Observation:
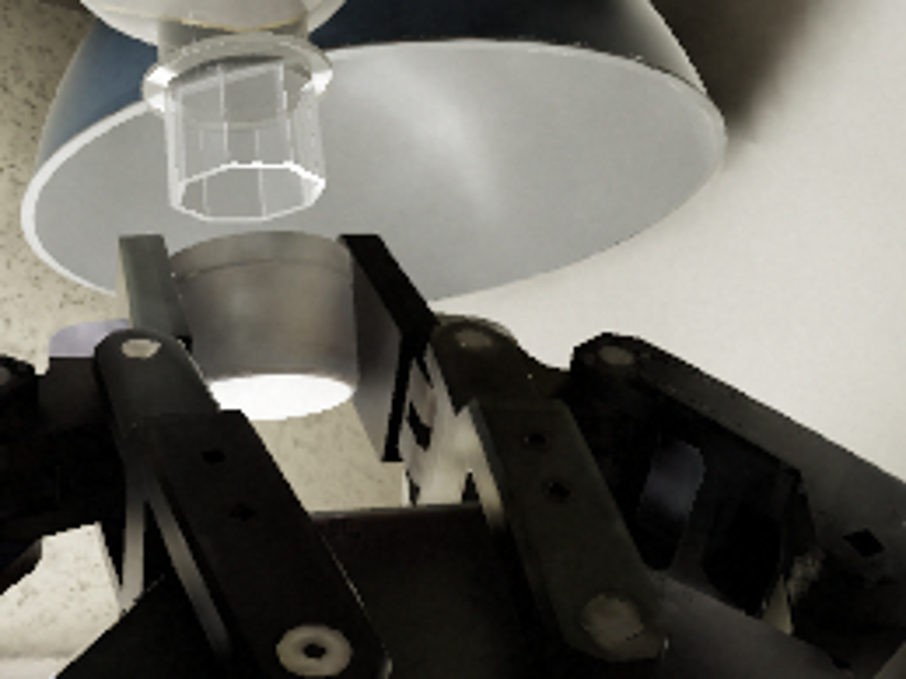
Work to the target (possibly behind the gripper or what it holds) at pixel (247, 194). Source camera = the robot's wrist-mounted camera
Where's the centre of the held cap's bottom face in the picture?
(253, 269)
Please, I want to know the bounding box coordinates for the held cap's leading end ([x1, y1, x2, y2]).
[156, 229, 351, 302]
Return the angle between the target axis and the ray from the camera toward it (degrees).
68°
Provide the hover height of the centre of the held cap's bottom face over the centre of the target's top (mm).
13.0 mm
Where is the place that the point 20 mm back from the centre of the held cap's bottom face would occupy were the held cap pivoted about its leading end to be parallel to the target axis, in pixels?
(262, 391)
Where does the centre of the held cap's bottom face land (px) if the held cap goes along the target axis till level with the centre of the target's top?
(247, 194)
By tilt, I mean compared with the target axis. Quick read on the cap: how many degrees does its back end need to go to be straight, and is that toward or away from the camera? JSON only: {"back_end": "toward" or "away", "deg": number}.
{"back_end": "away", "deg": 4}
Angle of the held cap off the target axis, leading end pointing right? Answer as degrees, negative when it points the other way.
0
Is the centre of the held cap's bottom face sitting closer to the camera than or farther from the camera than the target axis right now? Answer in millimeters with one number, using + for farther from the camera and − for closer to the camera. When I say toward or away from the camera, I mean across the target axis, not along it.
-0.2
